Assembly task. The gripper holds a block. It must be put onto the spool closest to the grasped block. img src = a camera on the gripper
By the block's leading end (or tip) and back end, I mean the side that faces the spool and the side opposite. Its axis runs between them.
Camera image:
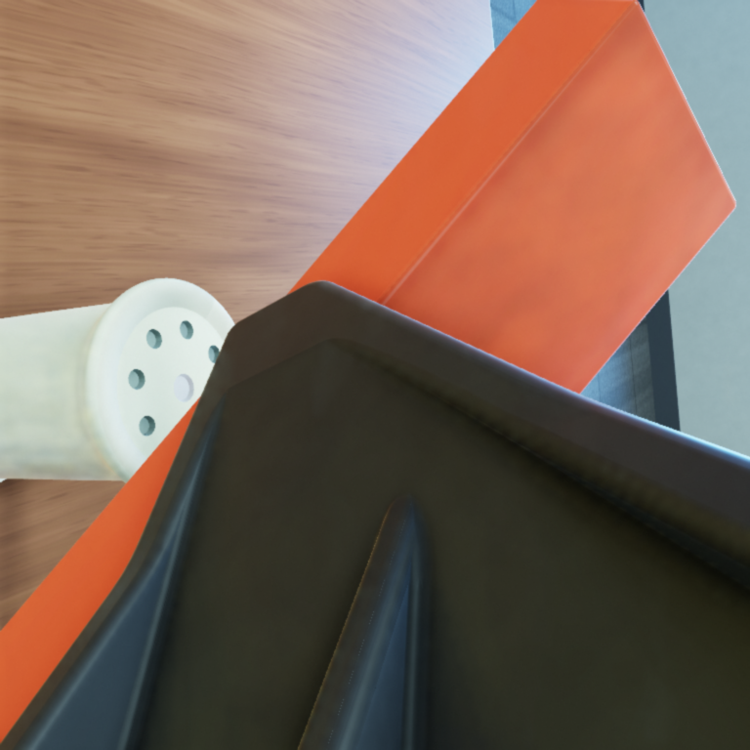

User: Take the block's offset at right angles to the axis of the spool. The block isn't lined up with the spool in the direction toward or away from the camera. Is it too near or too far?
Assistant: Too near
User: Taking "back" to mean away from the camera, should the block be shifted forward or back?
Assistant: back
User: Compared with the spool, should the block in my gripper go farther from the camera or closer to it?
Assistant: It should go farther from the camera.
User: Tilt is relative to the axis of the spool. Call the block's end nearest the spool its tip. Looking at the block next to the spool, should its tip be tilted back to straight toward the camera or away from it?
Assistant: Its tip should be tilted back toward the camera.
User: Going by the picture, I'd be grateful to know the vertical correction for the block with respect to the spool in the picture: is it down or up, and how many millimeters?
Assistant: Up, 2.2 mm
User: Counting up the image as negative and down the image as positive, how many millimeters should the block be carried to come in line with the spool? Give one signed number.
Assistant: -2.2 mm
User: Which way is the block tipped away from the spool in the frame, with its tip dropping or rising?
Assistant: rising
